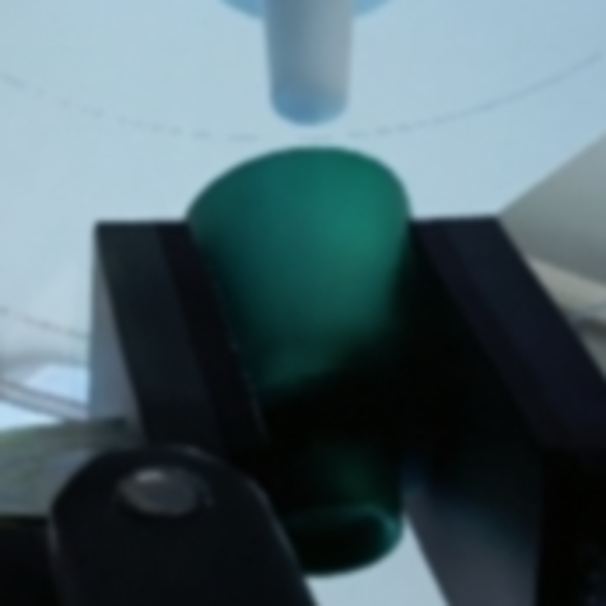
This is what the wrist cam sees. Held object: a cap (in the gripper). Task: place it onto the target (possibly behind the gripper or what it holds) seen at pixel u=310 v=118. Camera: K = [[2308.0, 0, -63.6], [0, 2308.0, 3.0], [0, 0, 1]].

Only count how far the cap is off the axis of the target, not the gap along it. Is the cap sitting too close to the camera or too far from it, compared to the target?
Too far
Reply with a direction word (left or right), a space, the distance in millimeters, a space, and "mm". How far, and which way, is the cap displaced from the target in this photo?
left 1.6 mm
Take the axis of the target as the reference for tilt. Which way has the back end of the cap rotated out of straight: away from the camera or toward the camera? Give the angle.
Toward the camera, 4°
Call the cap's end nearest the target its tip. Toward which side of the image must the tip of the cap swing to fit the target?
Right
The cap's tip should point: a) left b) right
b
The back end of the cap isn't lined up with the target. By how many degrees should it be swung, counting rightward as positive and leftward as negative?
-4°
